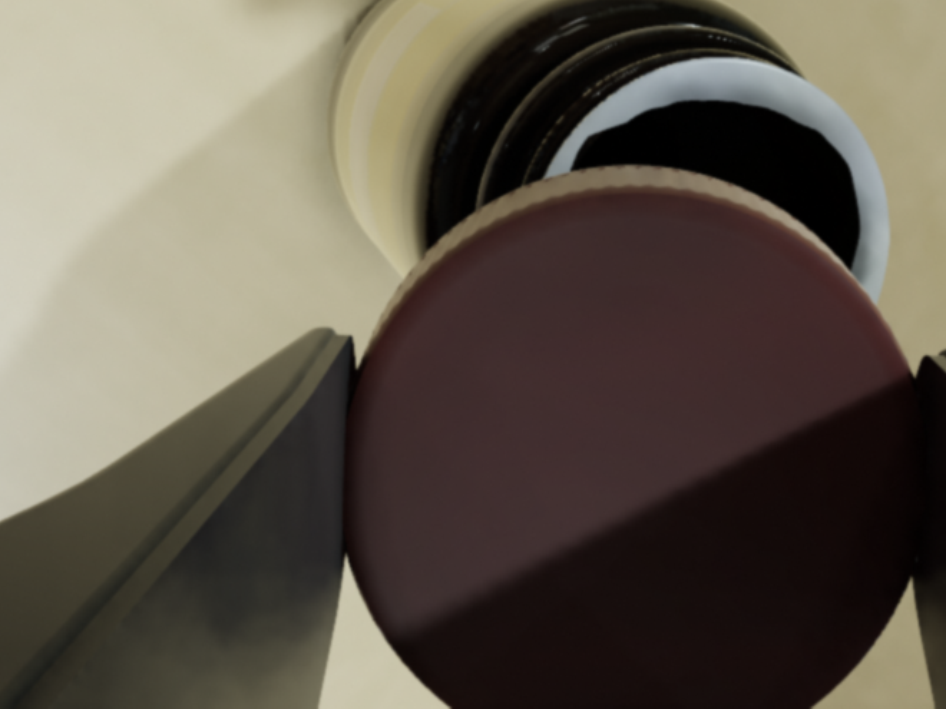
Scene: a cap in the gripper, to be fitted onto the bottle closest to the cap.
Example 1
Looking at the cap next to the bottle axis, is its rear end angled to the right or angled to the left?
left

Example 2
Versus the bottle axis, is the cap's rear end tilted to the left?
yes
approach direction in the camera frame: [-0.32, -0.16, 0.93]

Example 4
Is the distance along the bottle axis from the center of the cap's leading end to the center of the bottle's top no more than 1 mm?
no

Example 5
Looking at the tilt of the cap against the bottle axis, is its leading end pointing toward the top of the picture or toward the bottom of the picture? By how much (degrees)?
down, 5°

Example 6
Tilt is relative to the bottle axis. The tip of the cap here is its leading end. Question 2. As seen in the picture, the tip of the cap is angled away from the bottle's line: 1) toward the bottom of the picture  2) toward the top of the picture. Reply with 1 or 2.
1
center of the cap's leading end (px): [629, 439]
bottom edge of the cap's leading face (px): [630, 706]
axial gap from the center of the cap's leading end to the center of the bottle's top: 27.3 mm
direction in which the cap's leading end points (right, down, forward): [-0.04, -0.09, 0.99]

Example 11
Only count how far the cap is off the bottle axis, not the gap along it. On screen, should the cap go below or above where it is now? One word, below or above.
above
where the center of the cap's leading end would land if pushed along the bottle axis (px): [532, 340]
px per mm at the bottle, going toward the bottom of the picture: 10.6
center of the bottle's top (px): [715, 252]
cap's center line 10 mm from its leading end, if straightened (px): [676, 488]
